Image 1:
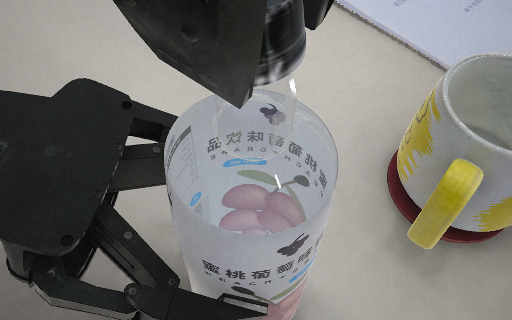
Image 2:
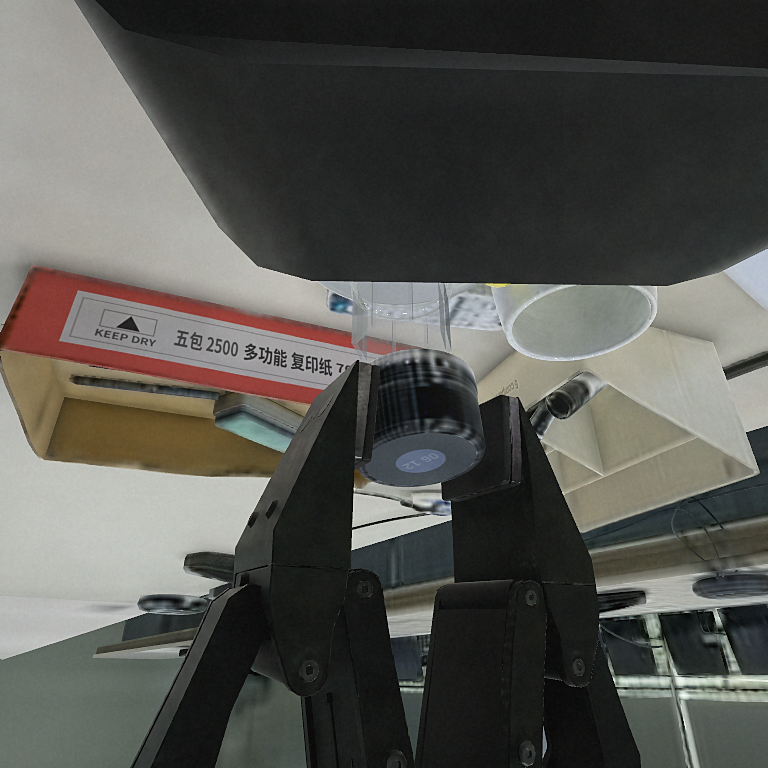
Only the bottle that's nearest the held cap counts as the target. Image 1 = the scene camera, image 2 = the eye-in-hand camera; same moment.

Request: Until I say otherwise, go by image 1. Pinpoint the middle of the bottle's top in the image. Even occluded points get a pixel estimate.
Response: (255, 88)
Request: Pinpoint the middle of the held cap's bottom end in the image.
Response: (249, 51)
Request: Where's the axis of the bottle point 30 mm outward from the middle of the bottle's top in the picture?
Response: (257, 6)
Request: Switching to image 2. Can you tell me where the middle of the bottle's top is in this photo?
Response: (401, 347)
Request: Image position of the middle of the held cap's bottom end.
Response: (410, 387)
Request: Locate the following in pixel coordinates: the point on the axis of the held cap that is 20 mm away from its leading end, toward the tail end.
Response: (420, 460)
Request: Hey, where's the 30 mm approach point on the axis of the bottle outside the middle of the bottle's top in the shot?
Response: (404, 456)
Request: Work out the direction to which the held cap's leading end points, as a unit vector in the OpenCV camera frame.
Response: [-0.09, -0.82, 0.57]
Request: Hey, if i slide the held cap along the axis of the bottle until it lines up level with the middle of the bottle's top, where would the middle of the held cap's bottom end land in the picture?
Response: (409, 343)
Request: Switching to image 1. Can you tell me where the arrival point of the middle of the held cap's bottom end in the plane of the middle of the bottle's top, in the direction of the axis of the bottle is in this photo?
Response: (249, 82)
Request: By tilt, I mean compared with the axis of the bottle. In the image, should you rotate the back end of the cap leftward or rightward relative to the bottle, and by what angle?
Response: Rightward, 7°
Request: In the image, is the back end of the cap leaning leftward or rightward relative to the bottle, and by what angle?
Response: Leftward, 7°
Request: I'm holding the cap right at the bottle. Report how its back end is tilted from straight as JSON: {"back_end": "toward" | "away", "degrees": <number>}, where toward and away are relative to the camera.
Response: {"back_end": "away", "degrees": 6}
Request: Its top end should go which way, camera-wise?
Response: Toward the camera.
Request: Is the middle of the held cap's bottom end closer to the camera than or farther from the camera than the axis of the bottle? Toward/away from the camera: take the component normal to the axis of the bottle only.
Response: farther
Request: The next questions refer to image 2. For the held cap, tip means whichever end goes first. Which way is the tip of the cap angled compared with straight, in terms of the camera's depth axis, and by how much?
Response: Away from the camera, 7°
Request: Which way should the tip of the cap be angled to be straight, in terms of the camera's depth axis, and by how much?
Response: Toward the camera, 7°
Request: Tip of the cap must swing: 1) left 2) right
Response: 2
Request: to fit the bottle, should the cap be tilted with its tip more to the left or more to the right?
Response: right
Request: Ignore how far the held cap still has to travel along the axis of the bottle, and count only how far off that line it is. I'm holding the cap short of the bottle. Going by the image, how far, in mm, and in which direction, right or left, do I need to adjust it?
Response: 2 mm, left
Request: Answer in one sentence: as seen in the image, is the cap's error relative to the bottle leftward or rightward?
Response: Its error is rightward.
